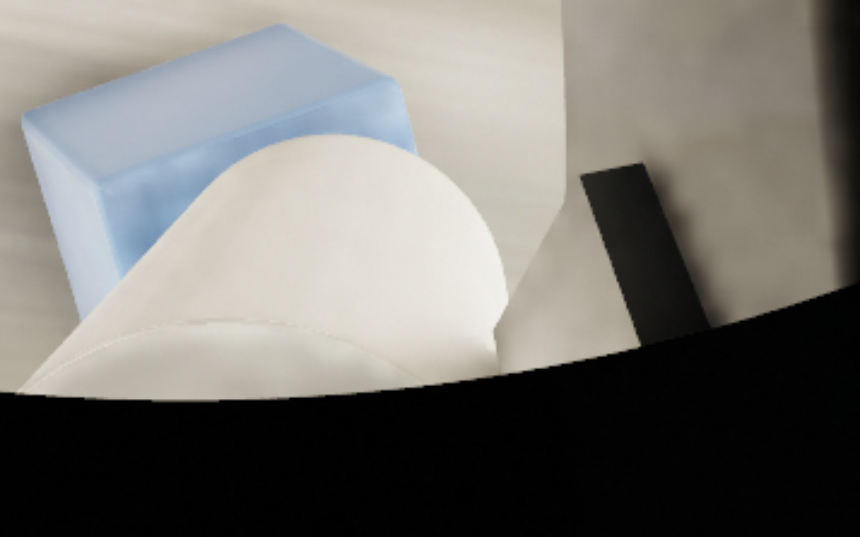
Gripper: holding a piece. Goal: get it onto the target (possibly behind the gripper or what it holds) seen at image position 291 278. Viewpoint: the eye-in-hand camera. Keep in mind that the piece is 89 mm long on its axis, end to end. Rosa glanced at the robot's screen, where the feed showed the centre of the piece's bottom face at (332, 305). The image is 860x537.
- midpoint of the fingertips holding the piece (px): (252, 454)
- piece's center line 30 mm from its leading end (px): (311, 376)
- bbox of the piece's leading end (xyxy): [162, 134, 506, 472]
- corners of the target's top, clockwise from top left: (94, 184), (403, 74), (473, 364), (180, 479)
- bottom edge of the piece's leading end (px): (328, 473)
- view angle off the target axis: 26°
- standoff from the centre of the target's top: 10 mm
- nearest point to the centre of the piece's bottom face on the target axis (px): (331, 310)
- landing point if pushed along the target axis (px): (292, 272)
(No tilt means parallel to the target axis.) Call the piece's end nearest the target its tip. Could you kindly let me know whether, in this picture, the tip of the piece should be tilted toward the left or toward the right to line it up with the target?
The tip should be tilted toward the left.
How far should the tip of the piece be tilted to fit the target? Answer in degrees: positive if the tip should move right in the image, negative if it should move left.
-24°
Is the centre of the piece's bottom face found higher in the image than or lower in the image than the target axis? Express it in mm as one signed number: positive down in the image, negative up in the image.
0
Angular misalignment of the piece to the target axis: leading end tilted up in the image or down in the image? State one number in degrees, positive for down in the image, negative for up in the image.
8
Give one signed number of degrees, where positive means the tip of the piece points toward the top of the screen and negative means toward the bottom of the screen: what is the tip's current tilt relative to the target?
-8
